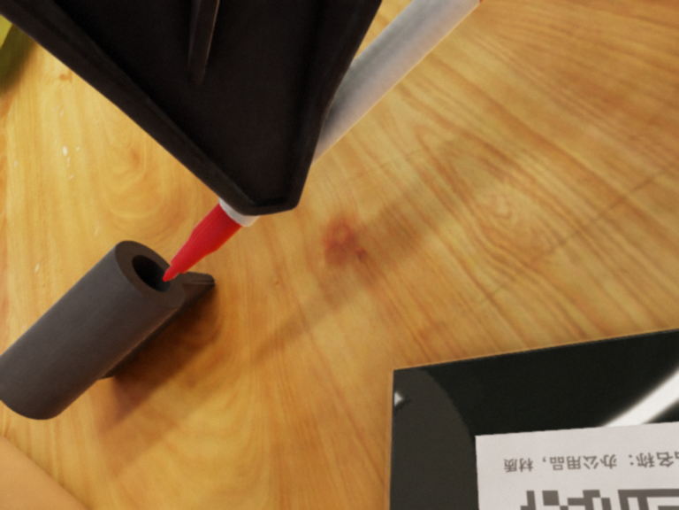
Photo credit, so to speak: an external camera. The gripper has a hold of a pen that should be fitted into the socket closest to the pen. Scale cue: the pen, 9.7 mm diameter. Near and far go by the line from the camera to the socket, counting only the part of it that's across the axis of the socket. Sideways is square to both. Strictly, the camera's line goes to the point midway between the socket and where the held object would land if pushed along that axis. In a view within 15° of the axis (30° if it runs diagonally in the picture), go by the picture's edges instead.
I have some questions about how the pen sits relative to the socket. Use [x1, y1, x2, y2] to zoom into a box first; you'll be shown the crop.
[70, 140, 300, 370]
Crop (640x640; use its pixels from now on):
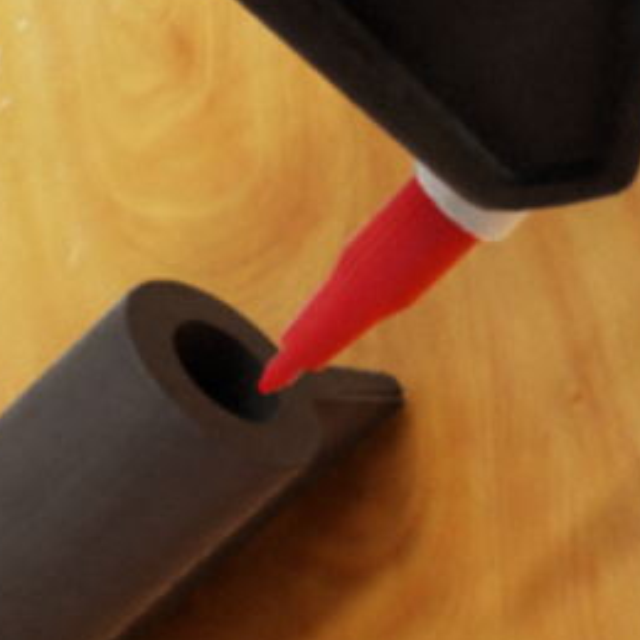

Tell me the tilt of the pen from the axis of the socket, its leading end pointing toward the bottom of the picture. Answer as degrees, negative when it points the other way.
2

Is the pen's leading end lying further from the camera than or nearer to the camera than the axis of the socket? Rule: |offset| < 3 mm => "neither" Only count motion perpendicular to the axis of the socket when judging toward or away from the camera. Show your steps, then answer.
Leading end at (262, 389), socket at (228, 371)
Gap along the axis ≈ 6.1 mm
Pushed straight in, it lands at (214, 434)
Its miss has a component of 54.9 px nearer to the camera
Scale that way ≈ 5.54 px/mm
Offset = 54.9 / 5.54 = 9.9 mm
Answer: nearer

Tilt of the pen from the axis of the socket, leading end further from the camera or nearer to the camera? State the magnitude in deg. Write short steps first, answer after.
Leading end at (262, 389)
20 mm back along its center line: (422, 232)
If it were straight, that would be at (429, 237)
The difference has a component of 1.0 px nearer to the camera
At about 3.95 px/mm, that's 1.0 / 3.95 = 0.3 mm
Its back end leans asin(0.3 / 20) = 1° that way, so its leading end points further from the camera
Answer: 1° further

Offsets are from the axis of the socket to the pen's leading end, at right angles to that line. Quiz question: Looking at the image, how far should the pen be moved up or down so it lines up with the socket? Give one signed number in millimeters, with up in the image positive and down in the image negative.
+3.2 mm

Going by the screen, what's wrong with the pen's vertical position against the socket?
It's low
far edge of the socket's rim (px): (250, 351)
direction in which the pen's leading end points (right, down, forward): [-0.72, 0.65, 0.22]
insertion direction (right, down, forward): [-0.75, 0.63, 0.20]
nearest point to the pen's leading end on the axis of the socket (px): (273, 328)
